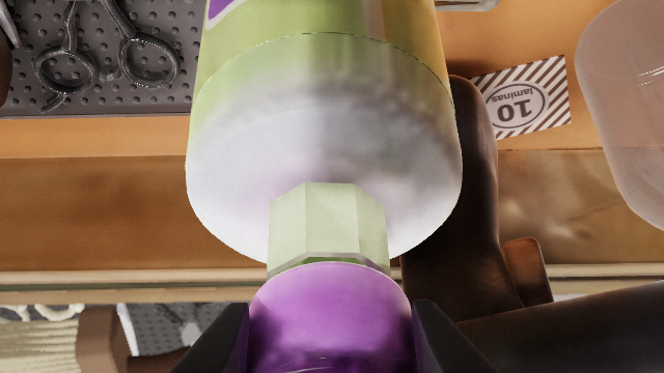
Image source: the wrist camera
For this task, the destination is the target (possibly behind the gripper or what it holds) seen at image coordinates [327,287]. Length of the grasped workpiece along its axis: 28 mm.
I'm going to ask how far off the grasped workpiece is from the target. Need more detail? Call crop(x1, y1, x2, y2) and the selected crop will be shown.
crop(210, 143, 440, 373)
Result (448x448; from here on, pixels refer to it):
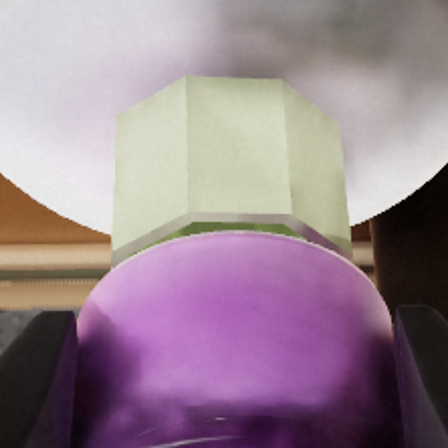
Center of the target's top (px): (228, 281)
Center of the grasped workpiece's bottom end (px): (233, 330)
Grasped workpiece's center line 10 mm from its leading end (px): (236, 427)
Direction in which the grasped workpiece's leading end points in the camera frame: [-0.03, -0.68, 0.74]
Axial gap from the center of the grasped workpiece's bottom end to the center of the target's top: 4.0 mm
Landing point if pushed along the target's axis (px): (232, 290)
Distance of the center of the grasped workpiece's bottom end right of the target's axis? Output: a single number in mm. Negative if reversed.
+0.3
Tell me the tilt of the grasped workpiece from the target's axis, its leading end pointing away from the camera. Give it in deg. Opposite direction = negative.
+7
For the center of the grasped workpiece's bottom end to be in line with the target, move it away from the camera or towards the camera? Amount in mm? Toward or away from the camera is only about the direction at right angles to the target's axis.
Towards, 1.6 mm
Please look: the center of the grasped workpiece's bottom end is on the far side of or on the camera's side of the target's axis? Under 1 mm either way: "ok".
Far side
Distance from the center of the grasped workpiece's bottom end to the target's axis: 1.6 mm
